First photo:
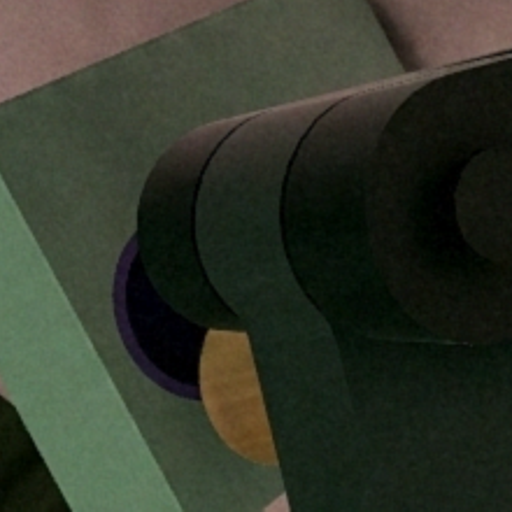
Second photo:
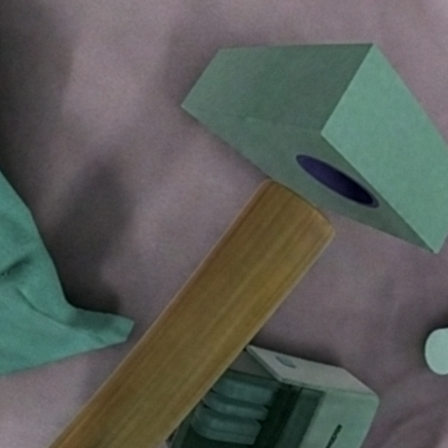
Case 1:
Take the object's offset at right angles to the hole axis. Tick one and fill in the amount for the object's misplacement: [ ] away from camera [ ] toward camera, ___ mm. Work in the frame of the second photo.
Toward camera, 14.2 mm
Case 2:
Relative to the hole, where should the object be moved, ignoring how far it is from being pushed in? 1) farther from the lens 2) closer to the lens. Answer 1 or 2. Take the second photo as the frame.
1
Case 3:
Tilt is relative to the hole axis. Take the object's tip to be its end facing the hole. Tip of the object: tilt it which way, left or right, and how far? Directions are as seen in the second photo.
5.6° to the left
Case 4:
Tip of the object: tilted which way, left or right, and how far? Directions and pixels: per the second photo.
5.6° to the right
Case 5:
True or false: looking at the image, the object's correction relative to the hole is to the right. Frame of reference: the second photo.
True
